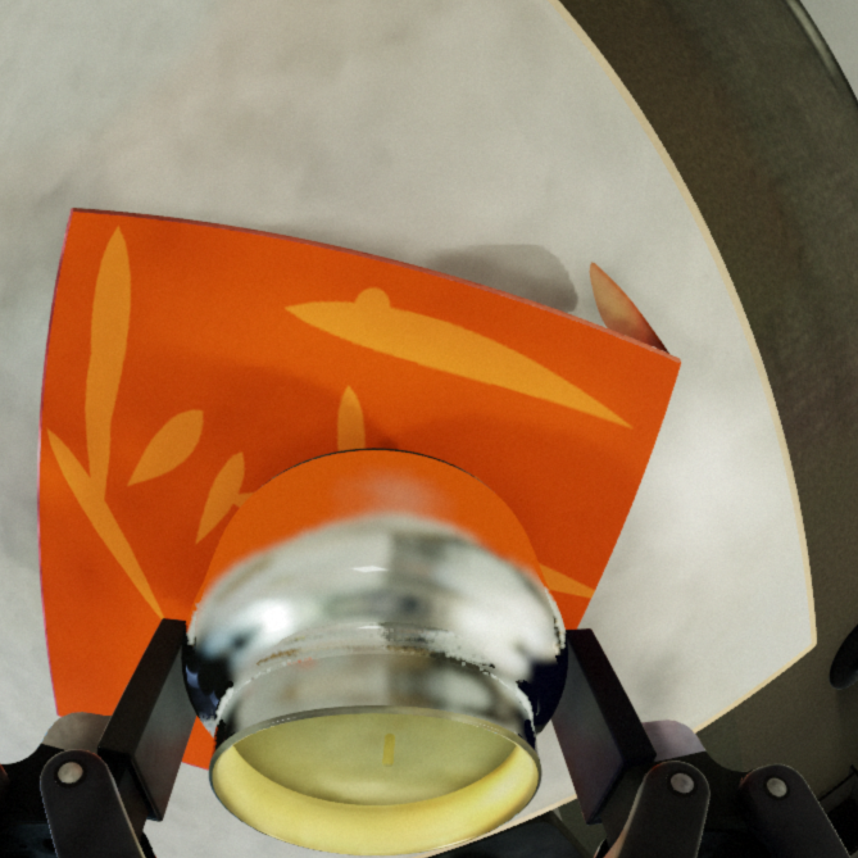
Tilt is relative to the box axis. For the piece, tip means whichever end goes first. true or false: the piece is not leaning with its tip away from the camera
true
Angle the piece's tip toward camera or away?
away
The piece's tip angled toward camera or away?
toward
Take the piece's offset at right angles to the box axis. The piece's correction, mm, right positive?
17.2 mm
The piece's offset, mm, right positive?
-17.2 mm
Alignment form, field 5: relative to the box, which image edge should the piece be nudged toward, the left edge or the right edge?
Right edge
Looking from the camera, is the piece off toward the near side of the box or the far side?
Near side
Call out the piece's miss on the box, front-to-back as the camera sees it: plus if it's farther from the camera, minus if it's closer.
-31.9 mm
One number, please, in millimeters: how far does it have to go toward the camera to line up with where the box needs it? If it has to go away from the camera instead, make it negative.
-31.9 mm
